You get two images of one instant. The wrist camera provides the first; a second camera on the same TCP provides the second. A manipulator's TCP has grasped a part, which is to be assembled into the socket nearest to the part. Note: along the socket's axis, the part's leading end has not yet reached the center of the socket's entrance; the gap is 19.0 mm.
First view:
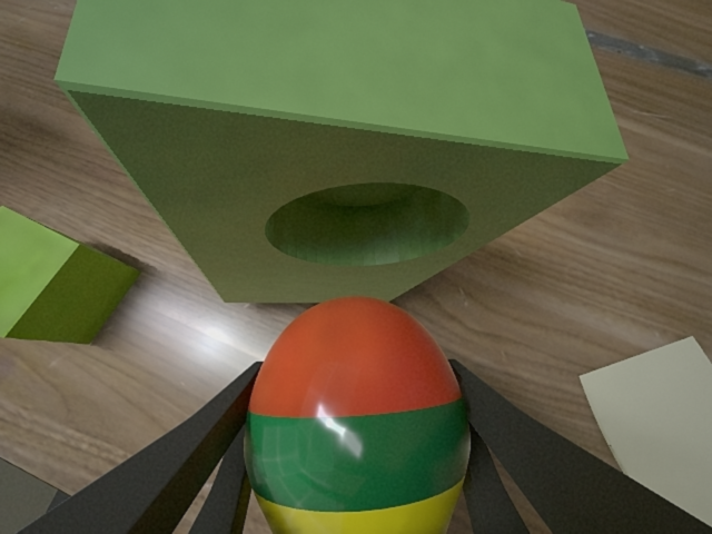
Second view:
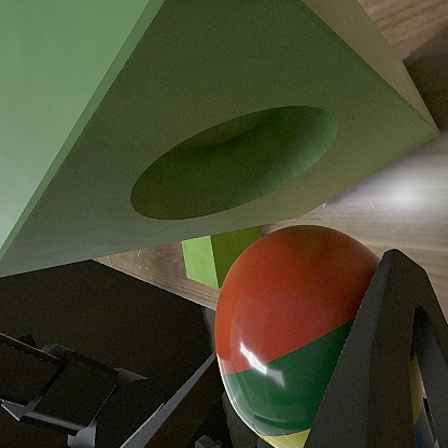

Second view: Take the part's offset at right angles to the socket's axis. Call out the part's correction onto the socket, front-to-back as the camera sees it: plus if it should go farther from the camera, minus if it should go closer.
-6.9 mm
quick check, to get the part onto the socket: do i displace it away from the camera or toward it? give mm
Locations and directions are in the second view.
toward the camera, 6.9 mm
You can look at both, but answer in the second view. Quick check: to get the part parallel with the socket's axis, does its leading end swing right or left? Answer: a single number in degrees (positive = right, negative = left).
+1
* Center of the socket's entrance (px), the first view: [366, 236]
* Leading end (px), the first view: [351, 298]
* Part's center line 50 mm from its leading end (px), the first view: [359, 480]
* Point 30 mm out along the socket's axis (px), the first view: [372, 331]
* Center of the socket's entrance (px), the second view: [244, 173]
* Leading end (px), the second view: [269, 234]
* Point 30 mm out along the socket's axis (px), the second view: [285, 263]
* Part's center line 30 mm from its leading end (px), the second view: [311, 320]
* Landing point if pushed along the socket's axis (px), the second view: [245, 181]
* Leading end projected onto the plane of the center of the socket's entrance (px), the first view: [348, 241]
